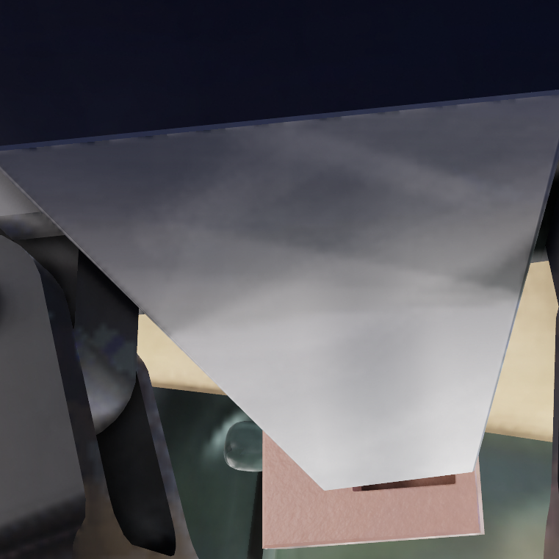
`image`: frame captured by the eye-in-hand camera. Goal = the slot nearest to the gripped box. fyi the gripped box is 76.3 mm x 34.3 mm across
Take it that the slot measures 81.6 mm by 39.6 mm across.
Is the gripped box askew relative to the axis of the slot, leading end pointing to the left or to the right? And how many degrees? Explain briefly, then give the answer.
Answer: Leading end at (382,320)
50 mm back along its center line: (366,237)
If it were straight, that would be at (340,251)
The difference has a component of 24.8 px to the right
At about 5.32 px/mm, that's 24.8 / 5.32 = 4.7 mm
Its tail end leans asin(4.7 / 50) = 5° that way, so its leading end points to the left
Answer: Left, 5 degrees
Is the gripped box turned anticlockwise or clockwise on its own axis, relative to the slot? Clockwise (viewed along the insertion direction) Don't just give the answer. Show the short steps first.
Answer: Across its leading end, its midline runs from (311,328) to (453,312)
Matched to the slot, that would run from (311,324) to (453,316)
So it's rolled about 3° anticlockwise
Answer: Anticlockwise
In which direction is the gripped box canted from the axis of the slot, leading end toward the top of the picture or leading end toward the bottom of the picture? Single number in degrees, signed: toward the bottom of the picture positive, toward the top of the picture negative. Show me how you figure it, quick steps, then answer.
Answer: Leading end at (382,320)
50 mm back along its center line: (366,237)
If it were straight, that would be at (340,251)
The difference has a component of 13.8 px toward the top of the picture
At about 5.07 px/mm, that's 13.8 / 5.07 = 2.7 mm
Its tail end leans asin(2.7 / 50) = 3° that way, so its leading end points toward the bottom of the picture
Answer: 3
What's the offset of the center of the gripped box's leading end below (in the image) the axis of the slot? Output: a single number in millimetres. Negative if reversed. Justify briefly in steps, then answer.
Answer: Leading end at (382,320), slot at (398,381)
Gap along the axis ≈ 135.2 mm
Pushed straight in, it lands at (436,408)
Its miss has a component of 27.4 px toward the bottom of the picture
Scale that way ≈ 2.54 px/mm
Offset = 27.4 / 2.54 = 10.8 mm
Answer: 10.8
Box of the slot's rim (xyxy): [346, 279, 455, 491]
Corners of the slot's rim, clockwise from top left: (346,287), (441,279), (455,483), (352,491)
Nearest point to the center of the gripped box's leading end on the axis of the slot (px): (323,279)
